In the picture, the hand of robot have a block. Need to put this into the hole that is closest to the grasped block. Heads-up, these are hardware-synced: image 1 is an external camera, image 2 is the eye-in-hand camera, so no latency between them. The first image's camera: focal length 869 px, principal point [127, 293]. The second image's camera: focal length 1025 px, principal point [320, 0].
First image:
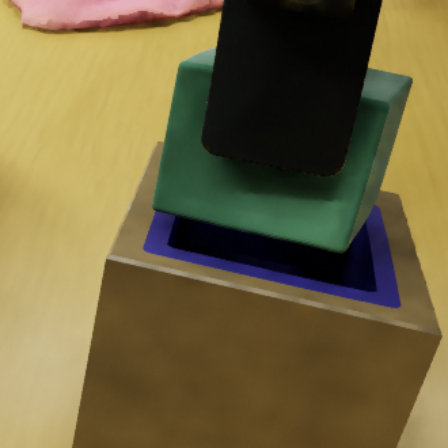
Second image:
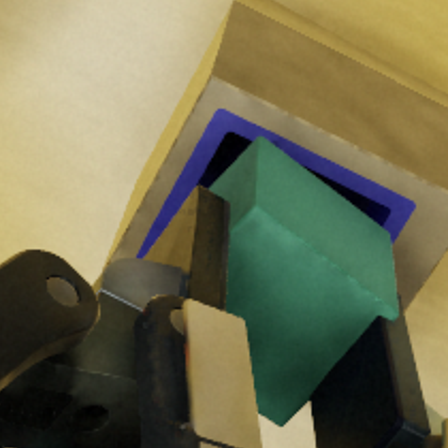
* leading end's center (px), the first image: [269, 209]
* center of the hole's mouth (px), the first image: [274, 225]
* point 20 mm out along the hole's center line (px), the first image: [303, 121]
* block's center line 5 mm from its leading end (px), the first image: [275, 183]
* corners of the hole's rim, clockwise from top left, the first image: [189, 169], [363, 208], [380, 295], [166, 246]
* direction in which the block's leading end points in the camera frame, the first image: [-0.14, 0.90, 0.42]
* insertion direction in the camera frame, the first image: [-0.17, 0.86, 0.49]
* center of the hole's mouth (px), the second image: [272, 238]
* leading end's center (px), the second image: [273, 239]
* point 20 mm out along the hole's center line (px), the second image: [264, 301]
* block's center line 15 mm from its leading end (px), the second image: [273, 286]
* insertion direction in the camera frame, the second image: [0.03, -0.36, 0.93]
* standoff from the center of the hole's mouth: 3.0 mm
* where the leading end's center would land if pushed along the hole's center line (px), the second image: [274, 231]
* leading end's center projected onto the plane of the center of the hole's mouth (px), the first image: [265, 224]
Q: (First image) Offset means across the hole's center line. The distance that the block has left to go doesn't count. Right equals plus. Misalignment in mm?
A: -1.7 mm
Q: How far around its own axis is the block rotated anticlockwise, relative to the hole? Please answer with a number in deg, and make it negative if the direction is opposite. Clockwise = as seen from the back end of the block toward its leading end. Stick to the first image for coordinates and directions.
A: -13.9
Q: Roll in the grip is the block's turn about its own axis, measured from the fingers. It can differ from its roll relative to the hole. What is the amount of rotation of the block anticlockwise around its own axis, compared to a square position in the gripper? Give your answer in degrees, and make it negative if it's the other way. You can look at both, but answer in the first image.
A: -7.6
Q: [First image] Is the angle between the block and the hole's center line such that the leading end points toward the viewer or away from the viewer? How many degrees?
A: 3.7° toward
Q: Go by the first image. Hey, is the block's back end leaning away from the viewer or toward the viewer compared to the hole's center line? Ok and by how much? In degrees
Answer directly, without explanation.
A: 3.7° away
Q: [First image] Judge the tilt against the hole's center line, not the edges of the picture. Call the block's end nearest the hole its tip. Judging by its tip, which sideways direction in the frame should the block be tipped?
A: Left
